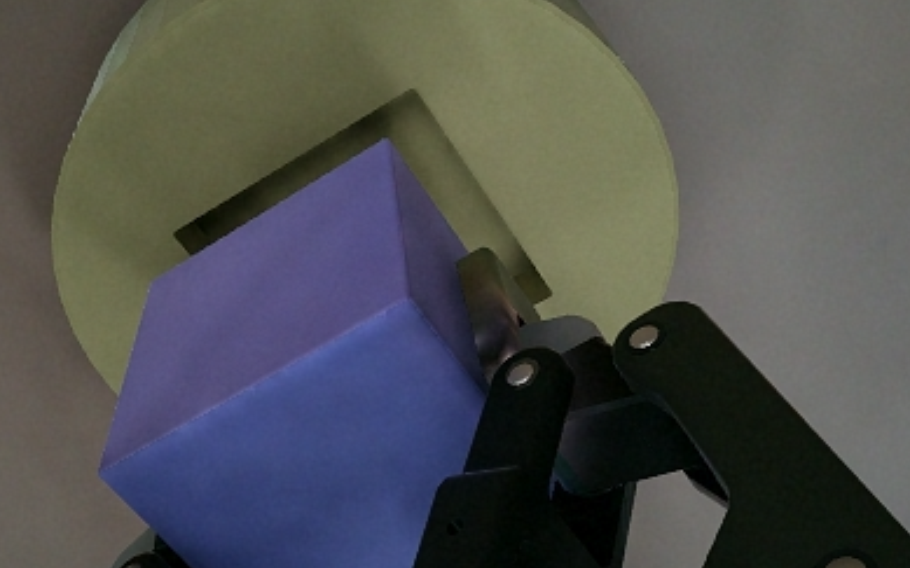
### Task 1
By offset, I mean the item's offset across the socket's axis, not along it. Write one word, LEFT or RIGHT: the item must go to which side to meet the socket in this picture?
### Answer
RIGHT
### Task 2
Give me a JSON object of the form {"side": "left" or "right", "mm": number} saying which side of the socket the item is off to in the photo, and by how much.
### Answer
{"side": "left", "mm": 6.0}
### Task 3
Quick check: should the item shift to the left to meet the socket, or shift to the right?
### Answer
It should shift to the right.
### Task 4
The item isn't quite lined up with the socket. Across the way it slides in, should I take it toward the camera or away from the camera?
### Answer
away
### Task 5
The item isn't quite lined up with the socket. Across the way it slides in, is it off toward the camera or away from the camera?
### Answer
toward
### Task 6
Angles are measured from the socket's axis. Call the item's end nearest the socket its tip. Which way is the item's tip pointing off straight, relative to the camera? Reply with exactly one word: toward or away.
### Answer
away
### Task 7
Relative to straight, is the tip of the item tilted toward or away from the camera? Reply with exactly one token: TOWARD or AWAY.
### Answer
AWAY
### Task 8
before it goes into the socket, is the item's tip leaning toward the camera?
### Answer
no
